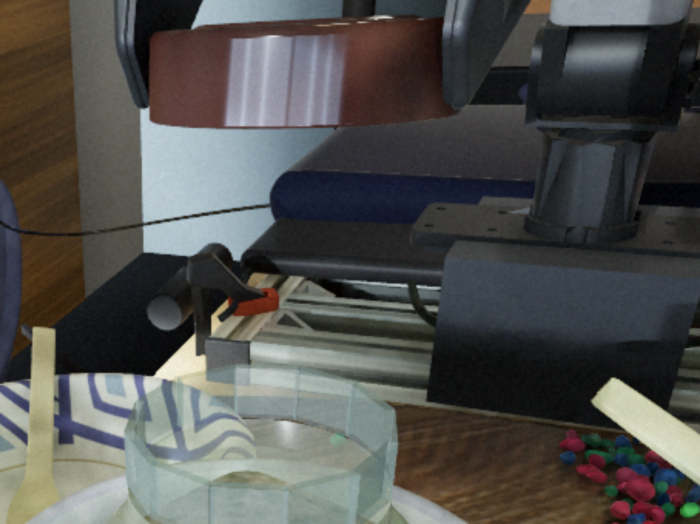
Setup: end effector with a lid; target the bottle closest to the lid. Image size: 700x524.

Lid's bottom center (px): (300, 115)
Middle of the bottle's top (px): (258, 419)
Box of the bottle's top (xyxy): [125, 364, 398, 489]
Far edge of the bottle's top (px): (262, 363)
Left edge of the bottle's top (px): (125, 417)
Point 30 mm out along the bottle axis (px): (265, 212)
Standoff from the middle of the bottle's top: 36 mm
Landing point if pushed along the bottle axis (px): (288, 341)

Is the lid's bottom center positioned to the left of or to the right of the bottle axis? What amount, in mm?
4 mm right

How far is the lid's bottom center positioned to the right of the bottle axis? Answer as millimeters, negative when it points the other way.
4

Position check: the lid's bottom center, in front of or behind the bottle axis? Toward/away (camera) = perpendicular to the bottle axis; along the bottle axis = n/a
Behind

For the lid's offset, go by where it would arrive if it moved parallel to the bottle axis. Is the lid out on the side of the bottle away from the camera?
Yes

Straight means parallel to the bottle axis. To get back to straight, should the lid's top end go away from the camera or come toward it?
Toward

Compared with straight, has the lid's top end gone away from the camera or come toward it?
Away
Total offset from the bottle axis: 29 mm
